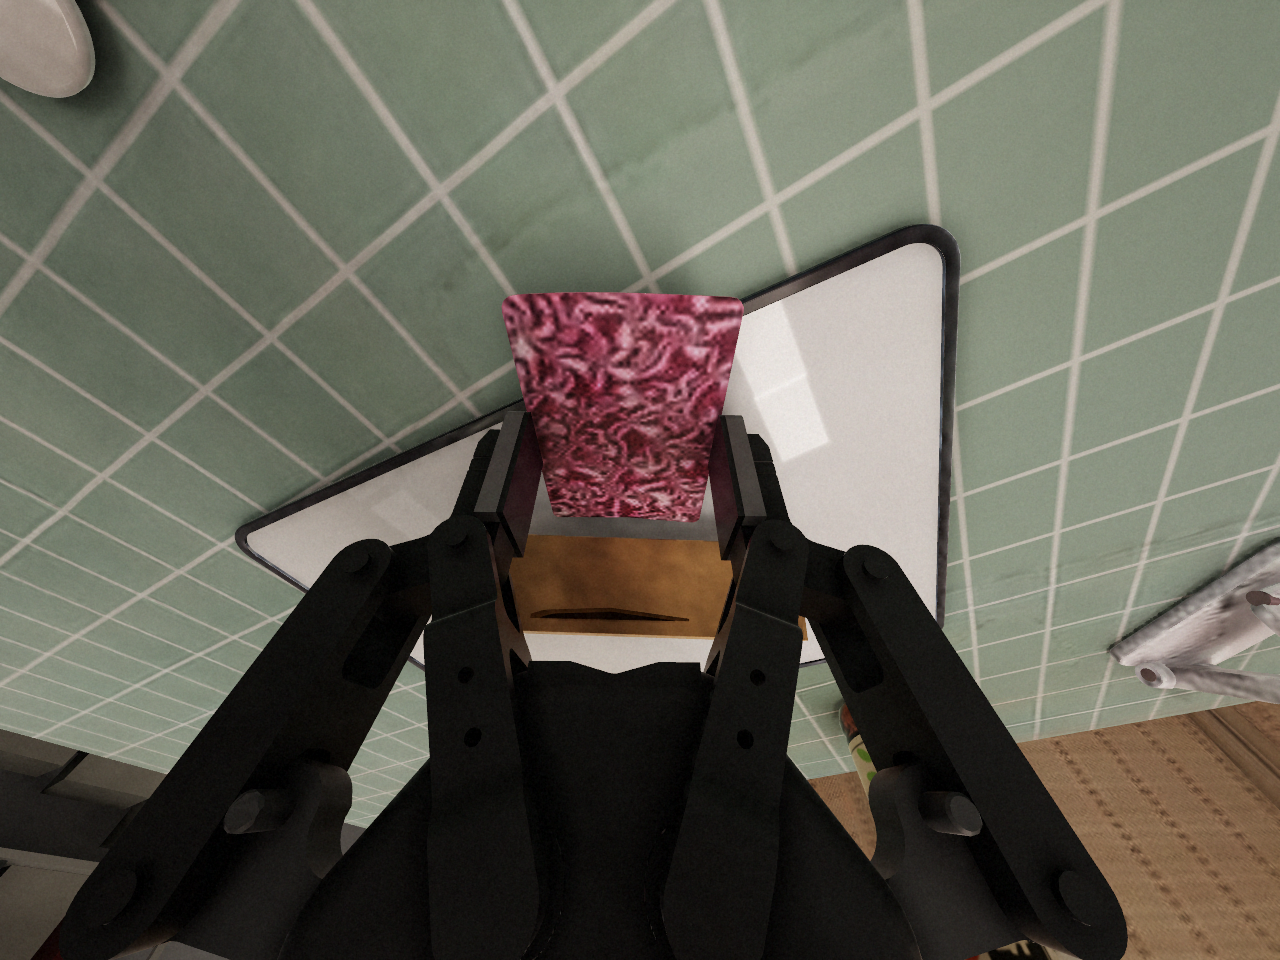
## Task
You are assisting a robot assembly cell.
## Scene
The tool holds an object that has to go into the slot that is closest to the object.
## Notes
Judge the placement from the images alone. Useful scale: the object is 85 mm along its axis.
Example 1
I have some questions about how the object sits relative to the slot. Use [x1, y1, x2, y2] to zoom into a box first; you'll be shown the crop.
[420, 230, 890, 700]
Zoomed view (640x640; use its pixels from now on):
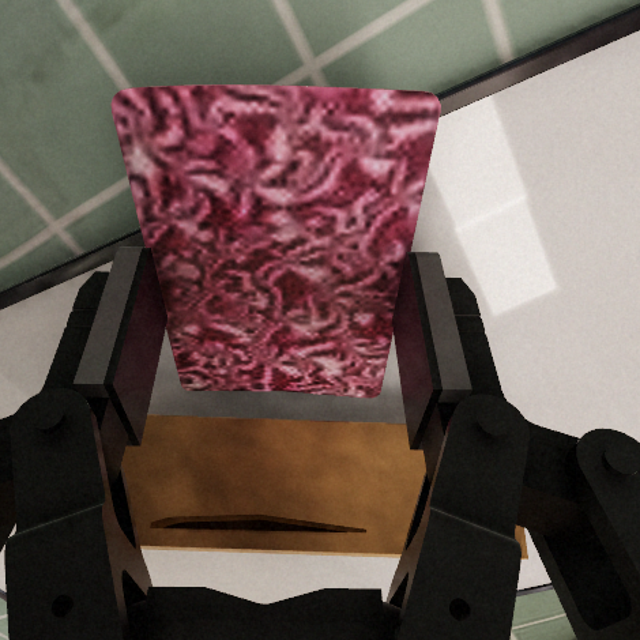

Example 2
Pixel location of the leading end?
x=281, y=393

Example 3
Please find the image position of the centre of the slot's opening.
x=259, y=522

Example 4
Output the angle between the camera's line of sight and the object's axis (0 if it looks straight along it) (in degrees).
36

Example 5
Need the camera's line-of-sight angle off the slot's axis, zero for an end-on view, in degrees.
6

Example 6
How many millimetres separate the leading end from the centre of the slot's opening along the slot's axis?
Hard to tell from nearly end-on: roughly 0 to 13 mm. A look from the side would help.

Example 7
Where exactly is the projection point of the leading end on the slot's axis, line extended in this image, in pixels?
x=258, y=520

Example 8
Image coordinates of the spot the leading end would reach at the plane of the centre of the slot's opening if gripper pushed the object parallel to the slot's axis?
x=281, y=399

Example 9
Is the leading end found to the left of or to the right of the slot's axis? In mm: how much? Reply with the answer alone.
6 mm right

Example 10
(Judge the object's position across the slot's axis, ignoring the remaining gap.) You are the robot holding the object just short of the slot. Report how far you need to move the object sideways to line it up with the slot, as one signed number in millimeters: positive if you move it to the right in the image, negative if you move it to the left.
-6 mm

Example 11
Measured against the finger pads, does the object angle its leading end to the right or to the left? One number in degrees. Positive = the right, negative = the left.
0

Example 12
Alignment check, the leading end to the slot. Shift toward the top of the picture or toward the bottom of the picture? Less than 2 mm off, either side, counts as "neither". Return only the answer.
Down

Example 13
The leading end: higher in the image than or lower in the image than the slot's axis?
Higher

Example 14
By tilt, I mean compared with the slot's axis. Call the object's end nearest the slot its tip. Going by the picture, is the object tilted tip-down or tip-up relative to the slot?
tip-down

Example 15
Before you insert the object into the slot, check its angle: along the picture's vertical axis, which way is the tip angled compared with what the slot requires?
Down

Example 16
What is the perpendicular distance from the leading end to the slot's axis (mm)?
35
